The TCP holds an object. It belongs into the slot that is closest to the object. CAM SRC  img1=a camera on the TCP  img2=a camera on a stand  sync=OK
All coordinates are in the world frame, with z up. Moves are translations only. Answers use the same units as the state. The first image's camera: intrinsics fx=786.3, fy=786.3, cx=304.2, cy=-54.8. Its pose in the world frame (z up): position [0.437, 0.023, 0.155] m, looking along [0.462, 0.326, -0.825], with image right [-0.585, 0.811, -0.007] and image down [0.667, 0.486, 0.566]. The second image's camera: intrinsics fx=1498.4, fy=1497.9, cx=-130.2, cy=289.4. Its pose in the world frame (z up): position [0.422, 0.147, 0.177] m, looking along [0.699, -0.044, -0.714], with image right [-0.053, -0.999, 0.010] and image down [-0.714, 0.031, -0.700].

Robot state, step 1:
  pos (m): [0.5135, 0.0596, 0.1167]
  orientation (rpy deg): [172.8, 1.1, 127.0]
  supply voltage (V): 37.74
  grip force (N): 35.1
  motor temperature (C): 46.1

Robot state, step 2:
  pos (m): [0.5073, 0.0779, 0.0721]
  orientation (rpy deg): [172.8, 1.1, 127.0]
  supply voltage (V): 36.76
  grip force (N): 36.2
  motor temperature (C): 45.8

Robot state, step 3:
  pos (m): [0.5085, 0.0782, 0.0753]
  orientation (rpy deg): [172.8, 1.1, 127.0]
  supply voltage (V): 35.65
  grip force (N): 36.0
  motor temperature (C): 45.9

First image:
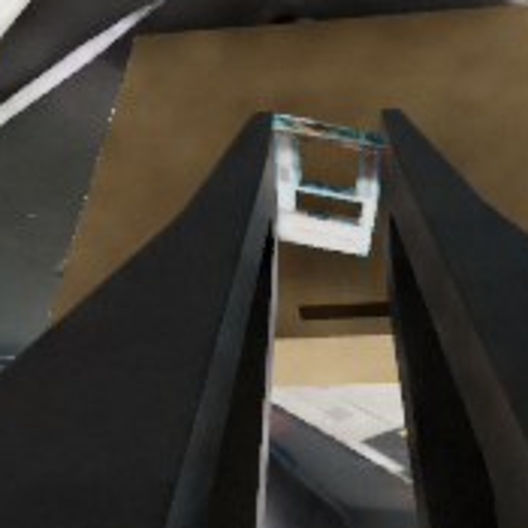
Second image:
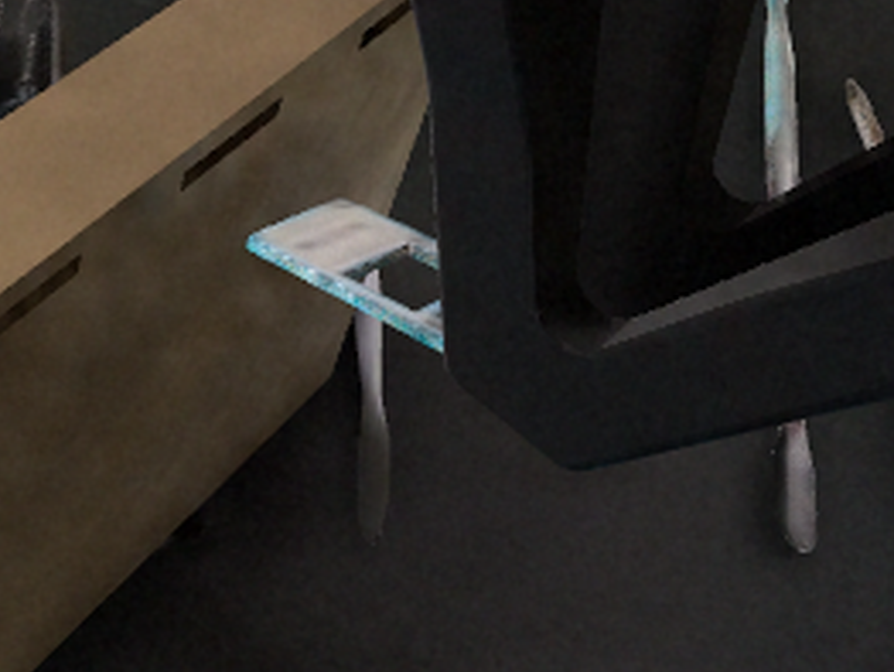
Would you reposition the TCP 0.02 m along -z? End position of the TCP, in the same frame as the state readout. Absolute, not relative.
[0.5085, 0.0782, 0.0553]
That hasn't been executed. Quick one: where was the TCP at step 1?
[0.5135, 0.0596, 0.1167]
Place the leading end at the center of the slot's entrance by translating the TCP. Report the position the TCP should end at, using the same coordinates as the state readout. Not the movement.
[0.5112, 0.0855, 0.0837]
